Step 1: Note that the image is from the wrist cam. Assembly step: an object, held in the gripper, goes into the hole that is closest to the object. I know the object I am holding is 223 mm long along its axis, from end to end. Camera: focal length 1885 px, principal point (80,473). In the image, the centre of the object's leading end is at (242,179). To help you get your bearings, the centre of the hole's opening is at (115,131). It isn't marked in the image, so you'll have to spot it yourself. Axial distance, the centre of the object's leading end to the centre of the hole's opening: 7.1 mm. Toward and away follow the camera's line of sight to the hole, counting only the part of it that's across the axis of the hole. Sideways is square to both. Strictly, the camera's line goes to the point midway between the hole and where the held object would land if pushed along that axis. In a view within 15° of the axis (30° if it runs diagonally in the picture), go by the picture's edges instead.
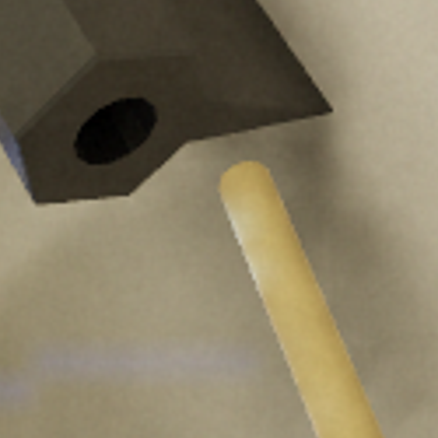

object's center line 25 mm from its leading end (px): (329,385)
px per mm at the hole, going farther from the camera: 6.9
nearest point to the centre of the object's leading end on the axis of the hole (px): (152,192)
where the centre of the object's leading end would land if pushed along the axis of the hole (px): (205,120)
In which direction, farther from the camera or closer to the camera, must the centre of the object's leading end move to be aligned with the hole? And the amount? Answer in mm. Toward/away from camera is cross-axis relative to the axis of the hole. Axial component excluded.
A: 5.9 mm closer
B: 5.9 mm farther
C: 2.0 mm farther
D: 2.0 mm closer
A
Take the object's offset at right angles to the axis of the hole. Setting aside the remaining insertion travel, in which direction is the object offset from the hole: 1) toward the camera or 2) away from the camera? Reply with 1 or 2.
2
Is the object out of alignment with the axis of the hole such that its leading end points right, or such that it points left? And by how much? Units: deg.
right, 7°
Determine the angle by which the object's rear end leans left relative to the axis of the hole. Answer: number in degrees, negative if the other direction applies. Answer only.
7
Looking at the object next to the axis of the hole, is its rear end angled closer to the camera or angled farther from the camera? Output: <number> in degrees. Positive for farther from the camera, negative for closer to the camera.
-15
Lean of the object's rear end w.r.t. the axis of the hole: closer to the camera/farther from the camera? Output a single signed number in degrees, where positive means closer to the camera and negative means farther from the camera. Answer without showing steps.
15
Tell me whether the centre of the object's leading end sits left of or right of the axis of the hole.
right
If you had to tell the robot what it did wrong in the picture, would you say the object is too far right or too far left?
I'd say it's too far right.
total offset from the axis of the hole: 9.1 mm
